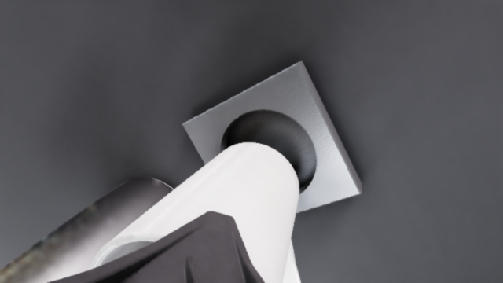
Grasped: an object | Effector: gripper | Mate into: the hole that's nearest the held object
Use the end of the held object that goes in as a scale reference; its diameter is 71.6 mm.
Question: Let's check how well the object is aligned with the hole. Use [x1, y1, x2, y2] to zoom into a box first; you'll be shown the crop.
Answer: [160, 43, 400, 283]
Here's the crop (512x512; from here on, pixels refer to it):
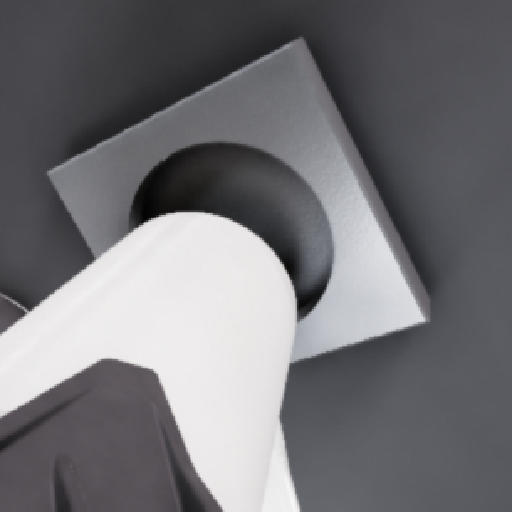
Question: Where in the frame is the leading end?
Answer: [201, 300]
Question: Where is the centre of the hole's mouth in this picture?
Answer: [226, 245]
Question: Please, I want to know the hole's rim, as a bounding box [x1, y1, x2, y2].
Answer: [128, 142, 333, 339]
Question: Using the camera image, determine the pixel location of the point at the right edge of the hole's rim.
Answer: [333, 258]
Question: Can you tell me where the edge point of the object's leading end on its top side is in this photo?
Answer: [201, 210]
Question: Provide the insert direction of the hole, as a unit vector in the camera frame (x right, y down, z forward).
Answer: [0.31, -0.33, 0.89]
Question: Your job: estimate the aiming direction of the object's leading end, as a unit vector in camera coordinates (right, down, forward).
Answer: [0.29, -0.34, 0.89]
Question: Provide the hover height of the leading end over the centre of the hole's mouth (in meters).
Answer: 0.0060 m
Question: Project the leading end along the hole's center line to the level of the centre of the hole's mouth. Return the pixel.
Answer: [206, 292]
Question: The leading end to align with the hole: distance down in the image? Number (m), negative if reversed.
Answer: -0.0200
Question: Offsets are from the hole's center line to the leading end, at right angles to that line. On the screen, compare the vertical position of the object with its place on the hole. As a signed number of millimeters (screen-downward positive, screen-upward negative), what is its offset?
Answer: +20.0 mm
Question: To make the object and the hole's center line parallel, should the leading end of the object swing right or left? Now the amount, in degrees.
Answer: right, 1.3°
